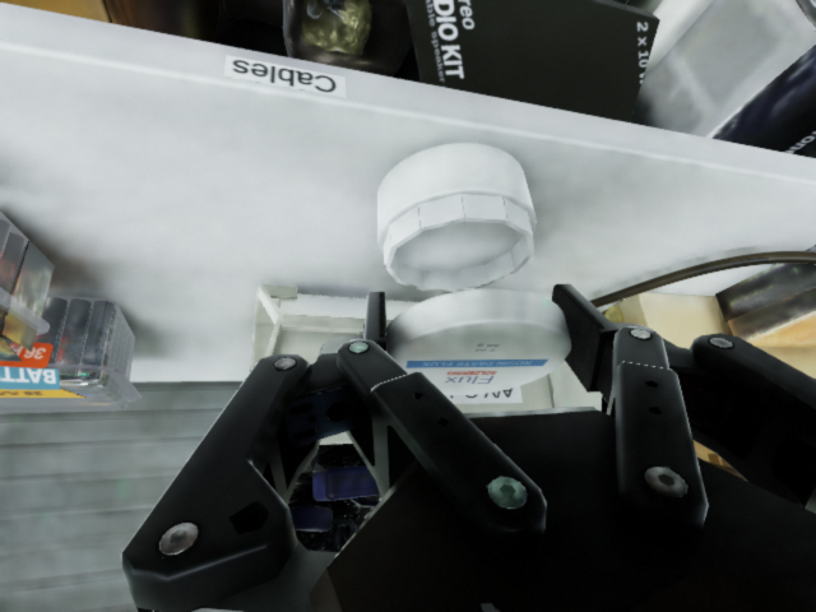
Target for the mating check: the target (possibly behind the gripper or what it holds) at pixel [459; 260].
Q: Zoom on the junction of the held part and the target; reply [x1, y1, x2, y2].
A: [320, 140, 620, 440]
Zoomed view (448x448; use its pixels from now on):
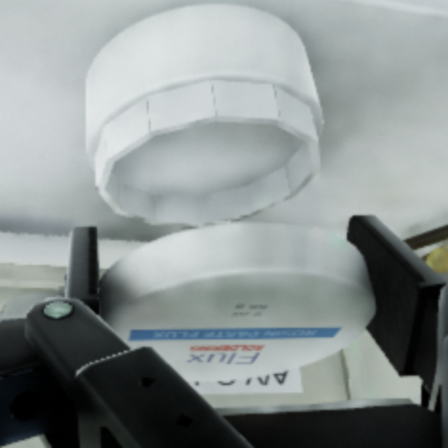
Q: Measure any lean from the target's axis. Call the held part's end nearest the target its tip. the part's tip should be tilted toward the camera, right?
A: yes
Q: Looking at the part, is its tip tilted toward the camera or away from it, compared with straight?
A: away
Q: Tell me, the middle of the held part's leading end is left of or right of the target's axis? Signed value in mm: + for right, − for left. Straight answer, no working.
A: +0.7
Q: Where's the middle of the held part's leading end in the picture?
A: (227, 289)
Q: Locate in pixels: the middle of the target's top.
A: (208, 179)
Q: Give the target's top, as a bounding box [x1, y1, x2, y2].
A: [98, 116, 321, 226]
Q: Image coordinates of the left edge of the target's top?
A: (100, 196)
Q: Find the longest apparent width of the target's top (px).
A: 224 px
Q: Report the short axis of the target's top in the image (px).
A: 106 px
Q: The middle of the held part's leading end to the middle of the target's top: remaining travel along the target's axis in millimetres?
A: 29.5 mm
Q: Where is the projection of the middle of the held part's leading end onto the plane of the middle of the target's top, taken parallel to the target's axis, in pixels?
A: (211, 180)
